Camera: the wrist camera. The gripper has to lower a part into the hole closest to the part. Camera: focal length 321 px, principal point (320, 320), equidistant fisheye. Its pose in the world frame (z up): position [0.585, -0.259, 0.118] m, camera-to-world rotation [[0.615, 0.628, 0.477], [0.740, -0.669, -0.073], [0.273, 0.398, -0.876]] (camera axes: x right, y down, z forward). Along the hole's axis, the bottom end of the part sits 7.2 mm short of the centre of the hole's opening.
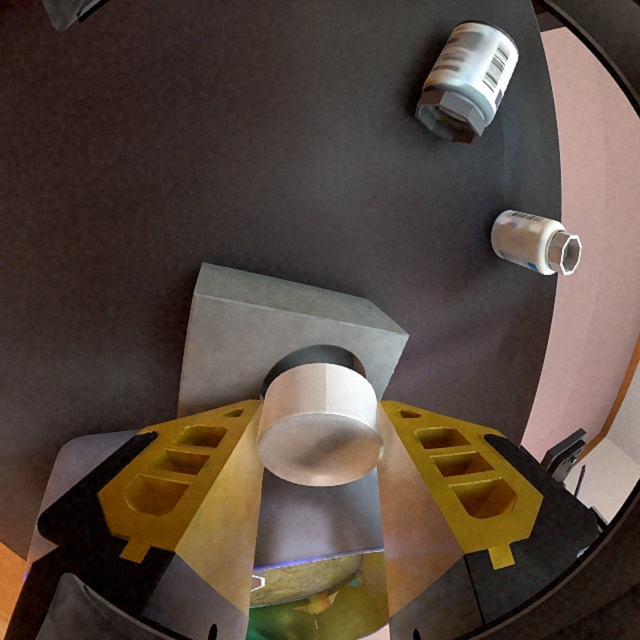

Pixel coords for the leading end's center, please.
(320, 405)
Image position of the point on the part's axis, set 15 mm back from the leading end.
(320, 443)
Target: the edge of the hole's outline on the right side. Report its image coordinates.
(364, 370)
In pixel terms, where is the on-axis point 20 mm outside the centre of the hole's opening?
(333, 433)
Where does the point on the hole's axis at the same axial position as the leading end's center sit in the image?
(321, 406)
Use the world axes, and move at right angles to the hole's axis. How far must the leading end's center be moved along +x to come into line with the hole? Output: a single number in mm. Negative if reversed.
0.5
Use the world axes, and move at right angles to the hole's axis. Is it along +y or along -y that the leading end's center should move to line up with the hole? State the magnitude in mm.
-y, 0.2 mm
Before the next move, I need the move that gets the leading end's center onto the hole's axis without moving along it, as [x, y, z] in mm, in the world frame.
[0.5, -0.2, 0.0]
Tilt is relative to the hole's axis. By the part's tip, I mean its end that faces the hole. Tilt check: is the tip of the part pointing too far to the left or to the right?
right
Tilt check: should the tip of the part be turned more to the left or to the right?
left
